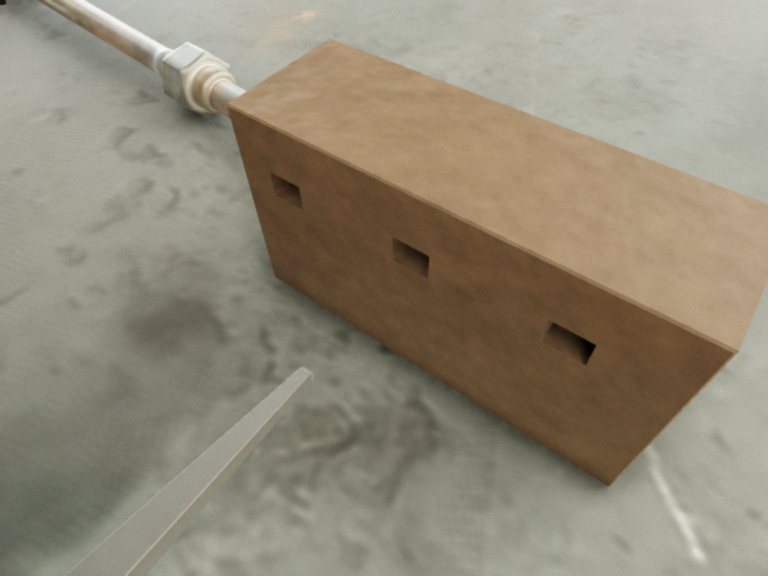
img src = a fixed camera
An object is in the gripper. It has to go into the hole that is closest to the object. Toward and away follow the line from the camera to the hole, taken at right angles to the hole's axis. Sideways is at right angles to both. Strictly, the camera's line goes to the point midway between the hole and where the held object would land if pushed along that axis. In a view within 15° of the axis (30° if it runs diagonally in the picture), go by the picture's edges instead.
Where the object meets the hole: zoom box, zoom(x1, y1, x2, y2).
zoom(190, 190, 530, 530)
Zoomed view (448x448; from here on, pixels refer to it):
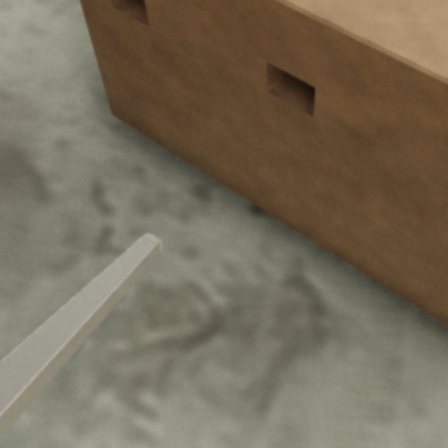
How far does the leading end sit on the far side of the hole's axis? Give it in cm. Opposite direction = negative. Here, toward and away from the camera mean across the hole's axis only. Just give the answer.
-0.6
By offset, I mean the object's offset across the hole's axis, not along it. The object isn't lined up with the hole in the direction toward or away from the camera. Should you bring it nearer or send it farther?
Farther
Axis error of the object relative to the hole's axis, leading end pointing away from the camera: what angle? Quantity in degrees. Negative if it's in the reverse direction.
4.9
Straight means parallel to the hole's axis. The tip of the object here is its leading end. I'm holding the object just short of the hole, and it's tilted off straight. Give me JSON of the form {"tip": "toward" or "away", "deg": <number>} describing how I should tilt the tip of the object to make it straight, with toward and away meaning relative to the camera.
{"tip": "toward", "deg": 4.9}
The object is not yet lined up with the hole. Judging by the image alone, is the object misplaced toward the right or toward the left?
Toward the right
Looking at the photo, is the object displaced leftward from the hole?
No
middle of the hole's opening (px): (290, 89)
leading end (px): (156, 240)
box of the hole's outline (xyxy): [266, 61, 315, 116]
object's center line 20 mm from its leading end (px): (51, 346)
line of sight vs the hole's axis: 56.8°
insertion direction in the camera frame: [0.60, -0.64, 0.48]
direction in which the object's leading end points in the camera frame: [0.59, -0.59, 0.56]
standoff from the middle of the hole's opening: 3.8 cm
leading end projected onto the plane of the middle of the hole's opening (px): (306, 79)
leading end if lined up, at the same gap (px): (144, 244)
